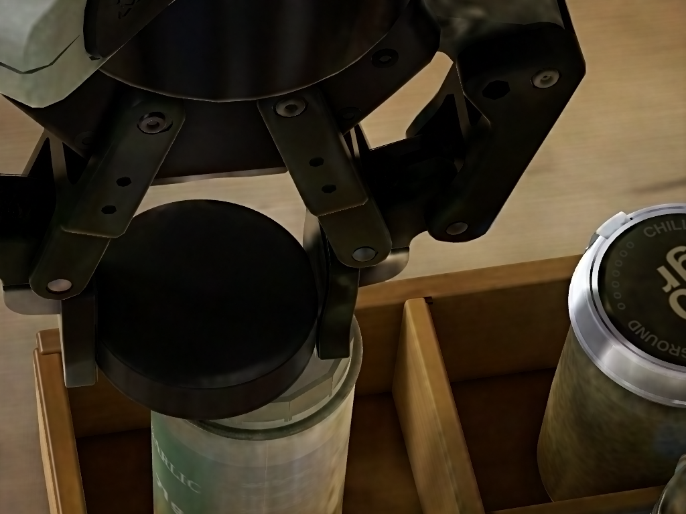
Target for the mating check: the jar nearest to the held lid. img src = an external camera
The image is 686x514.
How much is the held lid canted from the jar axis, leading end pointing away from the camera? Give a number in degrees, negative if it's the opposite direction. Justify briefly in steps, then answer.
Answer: Leading end at x=202, y=322
10 mm back along its center line: x=203, y=296
If it were straight, that would be at x=202, y=296
The difference has a component of 0.7 px away from the camera
At about 3.87 px/mm, that's 0.7 / 3.87 = 0.2 mm
Its top leans asin(0.2 / 10) = 1° that way, so its leading end points towards the camera
Answer: -1

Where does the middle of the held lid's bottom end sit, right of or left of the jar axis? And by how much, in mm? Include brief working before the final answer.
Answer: Leading end at x=202, y=322, jar at x=254, y=320
Gap along the axis ≈ 6.0 mm
Pushed straight on, it lands at x=202, y=337
Its miss has a component of 52.1 px left
Scale that way ≈ 4.56 px/mm
Offset = 52.1 / 4.56 = 11.4 mm
Answer: 11.4 mm left

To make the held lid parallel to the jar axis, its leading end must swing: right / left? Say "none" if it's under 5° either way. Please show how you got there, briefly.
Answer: Leading end at x=202, y=322
10 mm back along its center line: x=203, y=296
If it were straight, that would be at x=202, y=296
The difference has a component of 0.9 px right
At about 4.69 px/mm, that's 0.9 / 4.69 = 0.2 mm
Its top leans asin(0.2 / 10) = 1° that way, so its leading end points left
Answer: none

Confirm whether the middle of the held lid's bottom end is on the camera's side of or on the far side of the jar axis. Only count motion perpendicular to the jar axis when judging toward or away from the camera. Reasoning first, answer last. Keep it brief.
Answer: Leading end at x=202, y=322, jar at x=254, y=320
Gap along the axis ≈ 6.0 mm
Pushed straight on, it lands at x=202, y=337
Its miss has a component of 18.5 px towards the camera
Scale that way ≈ 3.8 px/mm
Offset = 18.5 / 3.8 = 4.9 mm
Answer: camera's side

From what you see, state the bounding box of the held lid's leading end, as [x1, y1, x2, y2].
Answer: [85, 230, 317, 420]

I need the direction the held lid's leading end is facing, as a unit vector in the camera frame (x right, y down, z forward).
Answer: [-0.07, 0.59, 0.80]

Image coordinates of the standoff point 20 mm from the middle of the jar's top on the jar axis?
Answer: x=256, y=268

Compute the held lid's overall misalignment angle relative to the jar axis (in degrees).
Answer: 2
